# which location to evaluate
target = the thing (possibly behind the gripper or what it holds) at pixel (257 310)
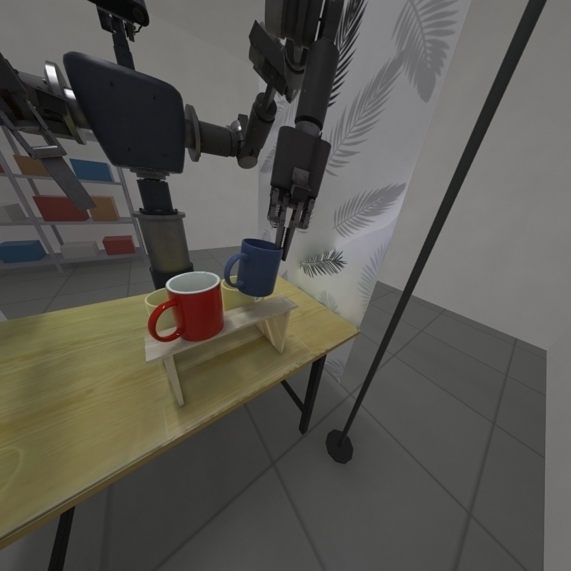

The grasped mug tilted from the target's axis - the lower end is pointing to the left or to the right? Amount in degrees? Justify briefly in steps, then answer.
Lower end at (255, 288)
50 mm back along its center line: (259, 266)
If it were straight, that would be at (254, 266)
The difference has a component of 4.1 px to the right
At about 0.5 px/mm, that's 4.1 / 0.5 = 8.2 mm
Its top leans asin(8.2 / 50) = 9° that way, so its lower end points to the left
Answer: left, 9°

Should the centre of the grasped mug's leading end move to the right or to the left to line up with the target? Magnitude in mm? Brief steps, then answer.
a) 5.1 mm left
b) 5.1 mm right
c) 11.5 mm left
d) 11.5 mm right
Lower end at (255, 288), target at (257, 310)
Gap along the axis ≈ 50.8 mm
Pushed straight on, it lands at (255, 308)
Its miss has a component of 2.3 px to the left
Scale that way ≈ 0.45 px/mm
Offset = 2.3 / 0.45 = 5.1 mm
Answer: b

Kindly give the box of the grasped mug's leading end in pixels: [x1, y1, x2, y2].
[236, 280, 272, 297]

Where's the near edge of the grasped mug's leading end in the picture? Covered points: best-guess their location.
(254, 297)

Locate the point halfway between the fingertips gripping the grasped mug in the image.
(279, 257)

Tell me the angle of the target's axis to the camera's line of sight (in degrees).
55°

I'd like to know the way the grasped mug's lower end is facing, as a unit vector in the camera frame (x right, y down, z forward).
[-0.23, 0.89, 0.40]
